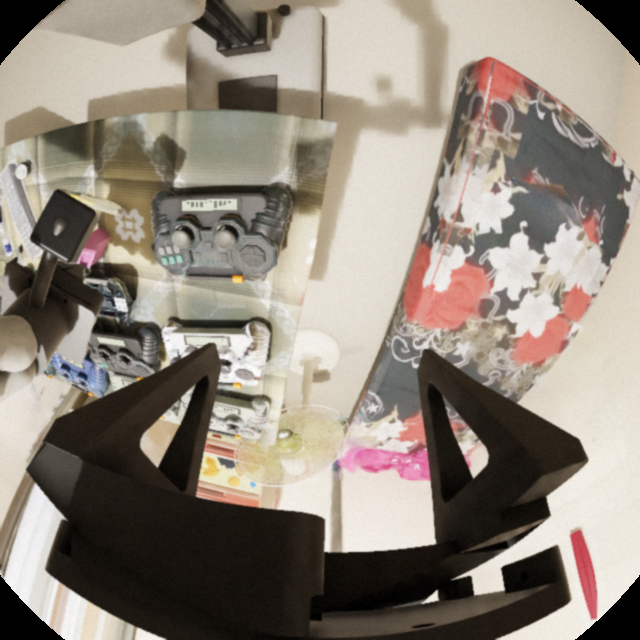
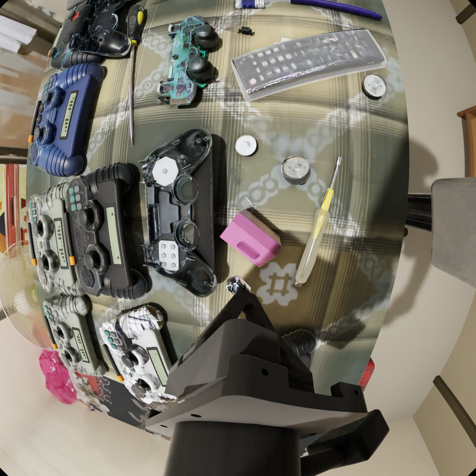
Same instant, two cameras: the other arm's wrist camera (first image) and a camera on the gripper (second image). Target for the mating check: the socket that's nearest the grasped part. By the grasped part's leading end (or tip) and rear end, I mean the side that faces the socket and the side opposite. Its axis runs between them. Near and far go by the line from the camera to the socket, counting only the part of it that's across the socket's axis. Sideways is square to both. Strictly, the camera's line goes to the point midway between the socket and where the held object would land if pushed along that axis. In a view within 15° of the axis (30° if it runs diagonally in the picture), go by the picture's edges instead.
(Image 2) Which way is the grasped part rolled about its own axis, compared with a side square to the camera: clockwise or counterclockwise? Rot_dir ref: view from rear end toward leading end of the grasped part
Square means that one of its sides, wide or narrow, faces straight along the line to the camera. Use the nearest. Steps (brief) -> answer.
Across its leading end, its midline runs from (232, 285) to (245, 281)
Square to the camera, that would run from (231, 283) to (246, 283)
So it's rolled about 35° counterclockwise
=> counterclockwise

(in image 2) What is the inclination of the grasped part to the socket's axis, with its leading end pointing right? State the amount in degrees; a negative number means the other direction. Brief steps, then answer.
Leading end at (239, 283)
10 mm back along its center line: (238, 294)
If it were straight, that would be at (232, 294)
The difference has a component of 5.4 px right
At about 1.39 px/mm, that's 5.4 / 1.39 = 3.9 mm
Its rear end leans asin(3.9 / 10) = 23° that way, so its leading end points left
=> -23

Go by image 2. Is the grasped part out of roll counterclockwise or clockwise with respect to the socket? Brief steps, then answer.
Across its leading end, its midline runs from (232, 285) to (245, 281)
Matched to the socket, that would run from (235, 287) to (242, 279)
So it's rolled about 27° clockwise
=> clockwise

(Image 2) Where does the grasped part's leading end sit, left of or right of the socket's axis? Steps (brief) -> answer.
Leading end at (239, 283), socket at (248, 250)
Gap along the axis ≈ 30.9 mm
Pushed straight in, it lands at (256, 254)
Its miss has a component of 9.2 px right
Scale that way ≈ 1.22 px/mm
Offset = 9.2 / 1.22 = 7.5 mm
=> right

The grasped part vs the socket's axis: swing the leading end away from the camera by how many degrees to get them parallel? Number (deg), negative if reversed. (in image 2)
-15

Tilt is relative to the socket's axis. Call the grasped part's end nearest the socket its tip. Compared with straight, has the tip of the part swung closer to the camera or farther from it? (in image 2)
farther
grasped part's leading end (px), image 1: (83, 272)
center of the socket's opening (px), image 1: (85, 259)
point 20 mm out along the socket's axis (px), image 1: (84, 270)
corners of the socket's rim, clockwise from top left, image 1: (82, 252), (91, 254), (87, 266), (78, 264)
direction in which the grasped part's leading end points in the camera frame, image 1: [-0.50, -0.48, 0.72]
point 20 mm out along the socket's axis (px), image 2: (236, 268)
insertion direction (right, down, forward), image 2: [0.47, -0.67, 0.58]
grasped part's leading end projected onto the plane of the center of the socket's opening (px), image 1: (84, 255)

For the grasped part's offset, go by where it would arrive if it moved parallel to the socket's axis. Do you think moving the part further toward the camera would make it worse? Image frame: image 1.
Yes
